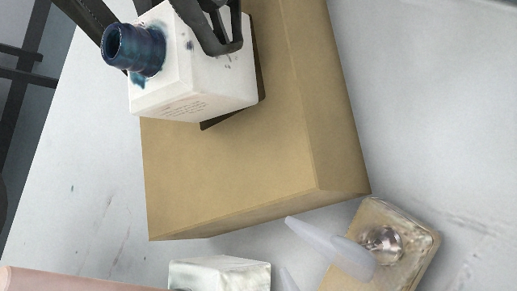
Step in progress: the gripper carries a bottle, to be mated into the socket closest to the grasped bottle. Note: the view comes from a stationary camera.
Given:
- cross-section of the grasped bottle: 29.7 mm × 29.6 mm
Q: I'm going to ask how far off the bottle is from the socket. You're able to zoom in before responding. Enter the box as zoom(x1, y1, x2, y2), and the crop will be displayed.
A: zoom(40, 0, 310, 270)
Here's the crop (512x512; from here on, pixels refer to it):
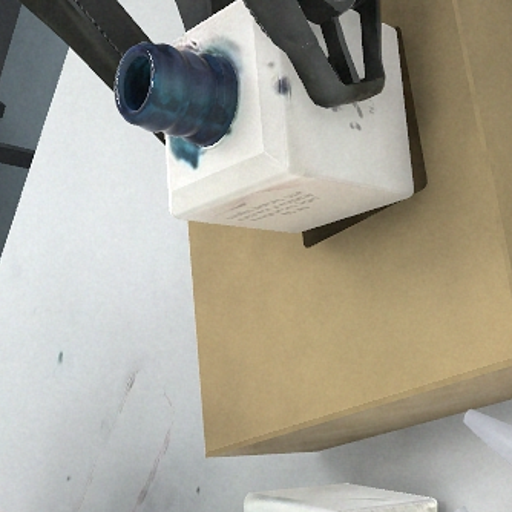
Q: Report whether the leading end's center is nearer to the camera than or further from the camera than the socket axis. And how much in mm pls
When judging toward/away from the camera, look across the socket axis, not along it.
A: 0 mm
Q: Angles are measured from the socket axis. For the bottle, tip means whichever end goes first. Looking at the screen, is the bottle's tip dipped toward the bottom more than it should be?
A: No
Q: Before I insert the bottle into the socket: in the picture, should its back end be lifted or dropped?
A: Lifted
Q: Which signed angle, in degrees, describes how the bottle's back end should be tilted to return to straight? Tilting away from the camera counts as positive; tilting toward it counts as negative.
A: +4°
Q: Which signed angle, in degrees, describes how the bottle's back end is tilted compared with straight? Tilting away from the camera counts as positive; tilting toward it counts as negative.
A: -4°
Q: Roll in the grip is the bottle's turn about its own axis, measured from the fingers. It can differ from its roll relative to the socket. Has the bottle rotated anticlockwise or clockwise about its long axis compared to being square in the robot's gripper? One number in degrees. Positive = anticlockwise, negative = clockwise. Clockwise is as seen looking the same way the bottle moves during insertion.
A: -6
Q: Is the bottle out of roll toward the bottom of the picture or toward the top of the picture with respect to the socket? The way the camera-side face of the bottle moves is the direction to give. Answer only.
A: Down
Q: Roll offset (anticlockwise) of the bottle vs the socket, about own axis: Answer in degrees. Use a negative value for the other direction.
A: -8
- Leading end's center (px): [345, 136]
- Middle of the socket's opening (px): [350, 140]
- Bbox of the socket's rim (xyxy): [286, 23, 428, 250]
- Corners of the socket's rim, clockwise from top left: [286, 103], [399, 23], [428, 186], [304, 250]
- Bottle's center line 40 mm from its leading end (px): [141, 84]
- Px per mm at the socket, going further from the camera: 3.7
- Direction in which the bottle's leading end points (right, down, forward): [0.64, 0.05, 0.77]
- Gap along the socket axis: 2 mm
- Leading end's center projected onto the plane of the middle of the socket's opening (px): [351, 138]
